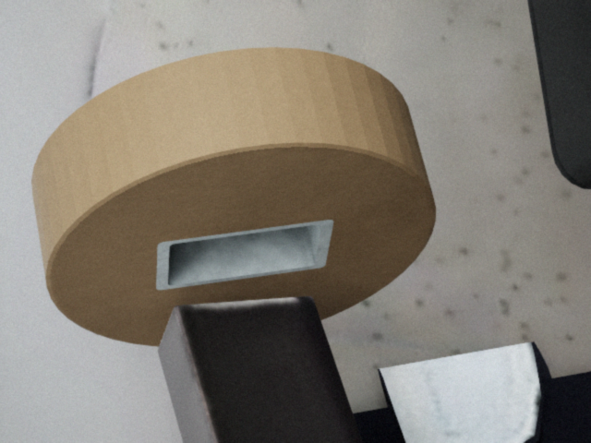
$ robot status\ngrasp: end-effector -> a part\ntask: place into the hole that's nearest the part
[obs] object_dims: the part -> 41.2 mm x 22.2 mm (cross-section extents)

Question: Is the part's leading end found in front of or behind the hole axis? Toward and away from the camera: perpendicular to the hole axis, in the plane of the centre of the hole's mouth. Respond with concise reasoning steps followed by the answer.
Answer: Leading end at (234, 321), hole at (243, 255)
Gap along the axis ≈ 15.8 mm
Pushed straight in, it lands at (224, 273)
Its miss has a component of 13.2 px away from the viewer
Scale that way ≈ 1.69 px/mm
Offset = 13.2 / 1.69 = 7.8 mm
Final answer: behind
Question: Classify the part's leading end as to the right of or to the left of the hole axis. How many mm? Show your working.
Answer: Leading end at (234, 321), hole at (243, 255)
Gap along the axis ≈ 15.8 mm
Pushed straight in, it lands at (224, 273)
Its miss has a component of 22.9 px to the left
Scale that way ≈ 3.56 px/mm
Offset = 22.9 / 3.56 = 6.4 mm
Final answer: 6.4 mm left
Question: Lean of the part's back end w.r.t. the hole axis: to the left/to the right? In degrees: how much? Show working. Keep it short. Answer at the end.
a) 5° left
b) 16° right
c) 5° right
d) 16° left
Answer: Leading end at (234, 321)
30 mm back along its center line: (262, 412)
If it were straight, that would be at (254, 419)
The difference has a component of 9.0 px to the right
At about 3.7 px/mm, that's 9.0 / 3.7 = 2.4 mm
Its back end leans asin(2.4 / 30) = 5° that way, so its leading end points to the left
Final answer: c
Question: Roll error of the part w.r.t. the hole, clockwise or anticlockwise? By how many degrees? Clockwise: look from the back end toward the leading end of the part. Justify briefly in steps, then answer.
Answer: Across its leading end, its midline runs from (164, 327) to (302, 316)
Matched to the hole, that would run from (162, 336) to (305, 307)
So it's rolled about 13° clockwise
Final answer: 13° clockwise
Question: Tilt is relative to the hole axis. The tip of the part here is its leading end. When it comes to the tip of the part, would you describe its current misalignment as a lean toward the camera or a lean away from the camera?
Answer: Away
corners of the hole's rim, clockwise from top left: (169, 244), (321, 223), (314, 265), (167, 286)
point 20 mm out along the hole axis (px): (257, 318)
